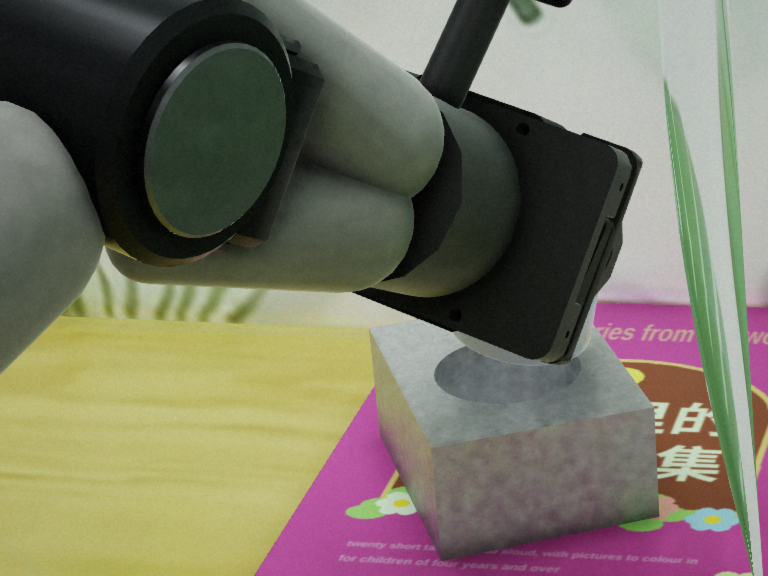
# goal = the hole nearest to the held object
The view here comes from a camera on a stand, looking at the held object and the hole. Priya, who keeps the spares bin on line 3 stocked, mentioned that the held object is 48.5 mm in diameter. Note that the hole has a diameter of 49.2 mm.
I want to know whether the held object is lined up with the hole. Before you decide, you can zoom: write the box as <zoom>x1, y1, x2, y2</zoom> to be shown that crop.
<zoom>350, 200, 700, 550</zoom>
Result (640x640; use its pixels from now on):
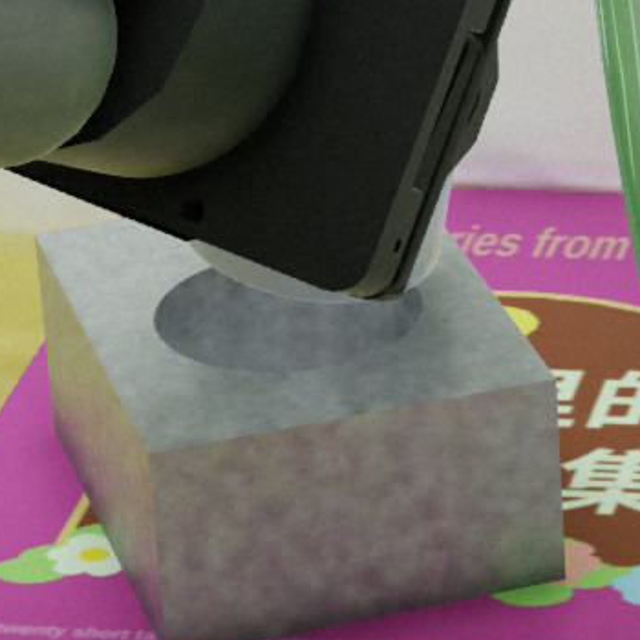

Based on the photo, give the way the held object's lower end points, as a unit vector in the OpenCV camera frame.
[-0.12, 0.87, 0.49]

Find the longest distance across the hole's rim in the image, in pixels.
269 px

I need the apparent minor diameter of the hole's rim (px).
120 px

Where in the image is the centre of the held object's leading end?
[307, 237]

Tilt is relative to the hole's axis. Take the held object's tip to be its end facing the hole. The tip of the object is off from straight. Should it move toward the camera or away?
toward

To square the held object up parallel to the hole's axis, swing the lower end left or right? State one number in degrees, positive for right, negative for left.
12.2

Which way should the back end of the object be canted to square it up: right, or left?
It should be canted left.

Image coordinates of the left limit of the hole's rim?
[153, 320]

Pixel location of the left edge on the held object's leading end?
[175, 222]

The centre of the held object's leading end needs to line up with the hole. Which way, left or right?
left

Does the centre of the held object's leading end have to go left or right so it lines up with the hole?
left

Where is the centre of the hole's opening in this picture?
[288, 310]

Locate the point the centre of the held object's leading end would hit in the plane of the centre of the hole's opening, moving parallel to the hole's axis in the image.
[311, 294]

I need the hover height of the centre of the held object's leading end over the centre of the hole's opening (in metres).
0.012 m

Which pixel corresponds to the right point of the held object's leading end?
[437, 251]

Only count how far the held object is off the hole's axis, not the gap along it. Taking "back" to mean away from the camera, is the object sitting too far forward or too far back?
too far back

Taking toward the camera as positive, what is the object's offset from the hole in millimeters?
-6 mm
